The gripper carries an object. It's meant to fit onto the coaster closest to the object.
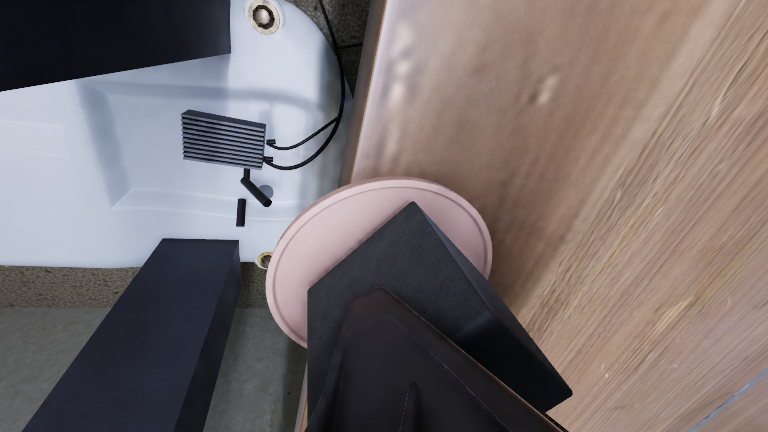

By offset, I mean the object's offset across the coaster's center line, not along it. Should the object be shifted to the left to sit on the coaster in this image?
Yes
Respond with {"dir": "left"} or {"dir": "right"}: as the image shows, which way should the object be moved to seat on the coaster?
{"dir": "left"}
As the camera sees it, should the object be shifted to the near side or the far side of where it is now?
the far side
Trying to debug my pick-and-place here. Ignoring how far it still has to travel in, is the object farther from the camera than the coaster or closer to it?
Closer
